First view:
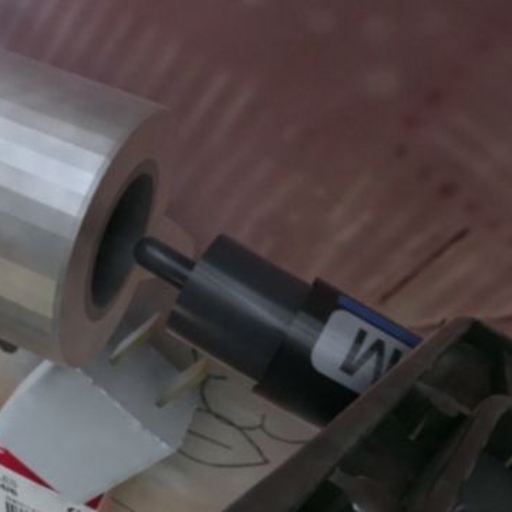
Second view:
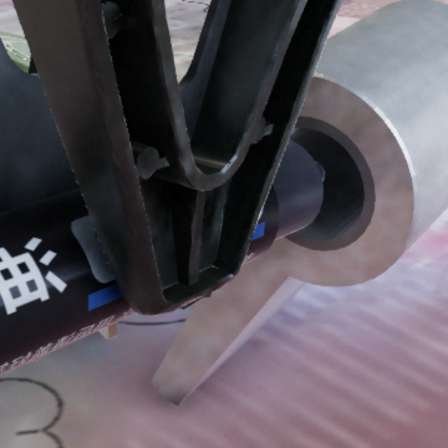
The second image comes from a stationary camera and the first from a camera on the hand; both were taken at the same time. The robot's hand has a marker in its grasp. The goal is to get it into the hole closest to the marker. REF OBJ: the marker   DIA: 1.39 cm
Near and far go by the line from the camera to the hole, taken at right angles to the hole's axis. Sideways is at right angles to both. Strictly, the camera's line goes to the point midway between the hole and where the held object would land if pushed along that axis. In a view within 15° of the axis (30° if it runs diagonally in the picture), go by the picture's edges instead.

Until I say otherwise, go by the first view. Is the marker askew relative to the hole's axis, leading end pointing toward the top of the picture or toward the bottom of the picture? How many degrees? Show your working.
Leading end at (135, 244)
20 mm back along its center line: (299, 343)
If it were straight, that would be at (313, 311)
The difference has a component of 34.0 px toward the bottom of the picture
At about 9.71 px/mm, that's 34.0 / 9.71 = 3.5 mm
Its rear end leans asin(3.5 / 20) = 10° that way, so its leading end points toward the top of the picture
Answer: 10 degrees up
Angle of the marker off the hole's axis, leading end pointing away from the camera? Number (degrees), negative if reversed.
1
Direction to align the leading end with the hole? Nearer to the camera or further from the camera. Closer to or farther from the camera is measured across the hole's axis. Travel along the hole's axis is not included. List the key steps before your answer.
The first view: leading end at (135, 244), hole at (123, 240)
The second view: leading end at (319, 171), hole at (310, 185)
Let g be the gap along the axis, d the offset away from the first view's camera, and s the offset downward in the first view
s ≈ -0.1 mm
In the first view it looks 1.3 mm out along the axis: 0.96 g + 0.27 d = 1.3
In the second view it looks -2.0 mm out along the axis: 0.58 g + 0.8 d + 0.16 s = -2.0
Solving: g = 2.6 mm, d = -4.3 mm
Answer: Further
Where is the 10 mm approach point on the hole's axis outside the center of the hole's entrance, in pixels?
(204, 272)
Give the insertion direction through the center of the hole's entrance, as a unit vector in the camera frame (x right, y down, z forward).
[-0.92, -0.35, -0.17]
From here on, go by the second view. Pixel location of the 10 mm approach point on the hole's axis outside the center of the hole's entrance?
(274, 213)
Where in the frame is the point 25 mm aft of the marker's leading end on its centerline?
(194, 219)
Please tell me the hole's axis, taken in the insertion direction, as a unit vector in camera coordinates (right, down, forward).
[0.43, -0.49, 0.76]
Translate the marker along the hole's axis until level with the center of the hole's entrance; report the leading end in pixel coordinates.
(328, 164)
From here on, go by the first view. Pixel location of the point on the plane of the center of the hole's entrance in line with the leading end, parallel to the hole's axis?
(113, 235)
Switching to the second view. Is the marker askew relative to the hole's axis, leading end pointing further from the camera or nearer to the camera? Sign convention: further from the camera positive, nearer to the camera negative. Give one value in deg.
-1
